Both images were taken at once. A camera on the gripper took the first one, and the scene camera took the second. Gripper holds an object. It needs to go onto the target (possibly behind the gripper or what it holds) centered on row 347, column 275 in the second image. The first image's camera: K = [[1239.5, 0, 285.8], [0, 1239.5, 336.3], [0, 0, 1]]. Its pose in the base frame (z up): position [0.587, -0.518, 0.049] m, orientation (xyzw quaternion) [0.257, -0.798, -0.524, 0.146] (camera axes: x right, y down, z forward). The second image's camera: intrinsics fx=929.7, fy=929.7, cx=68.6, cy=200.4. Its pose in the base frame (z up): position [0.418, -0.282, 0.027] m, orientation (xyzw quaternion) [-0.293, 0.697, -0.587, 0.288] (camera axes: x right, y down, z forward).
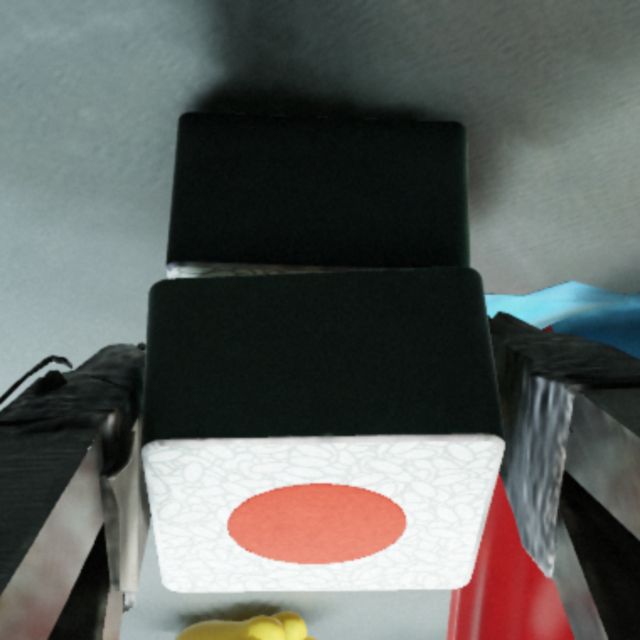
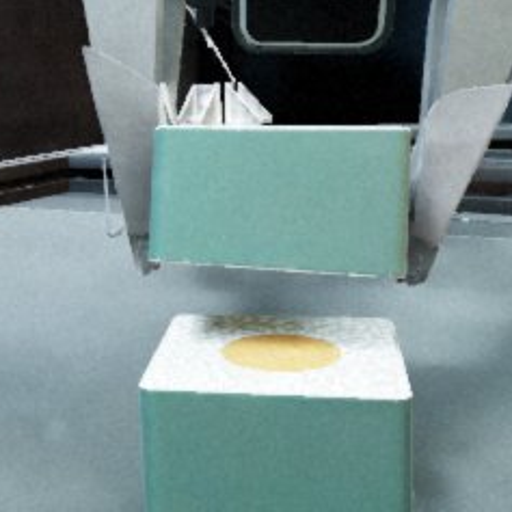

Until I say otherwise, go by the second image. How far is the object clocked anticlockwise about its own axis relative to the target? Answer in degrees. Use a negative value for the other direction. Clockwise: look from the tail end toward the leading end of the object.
1
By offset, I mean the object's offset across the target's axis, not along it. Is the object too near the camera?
No
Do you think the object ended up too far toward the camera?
No
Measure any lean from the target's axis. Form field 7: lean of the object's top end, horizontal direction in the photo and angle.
Right, 5°
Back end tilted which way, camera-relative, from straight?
Away from the camera.
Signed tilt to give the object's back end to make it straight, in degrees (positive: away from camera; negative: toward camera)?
-11°
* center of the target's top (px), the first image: (313, 332)
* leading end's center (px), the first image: (310, 364)
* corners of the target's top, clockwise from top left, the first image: (162, 261), (474, 273), (435, 389), (182, 379)
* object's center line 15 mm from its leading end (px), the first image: (317, 475)
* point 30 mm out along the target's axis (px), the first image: (306, 555)
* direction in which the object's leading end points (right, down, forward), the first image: [-0.04, -0.82, 0.57]
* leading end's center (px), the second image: (274, 266)
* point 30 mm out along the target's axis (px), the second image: (270, 153)
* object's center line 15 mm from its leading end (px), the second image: (279, 175)
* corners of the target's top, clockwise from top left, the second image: (173, 313), (393, 316), (415, 394), (134, 384)
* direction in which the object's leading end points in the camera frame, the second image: [-0.06, 1.00, -0.02]
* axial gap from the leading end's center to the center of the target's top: 9.9 mm
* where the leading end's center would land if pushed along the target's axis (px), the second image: (276, 324)
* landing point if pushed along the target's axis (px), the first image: (312, 290)
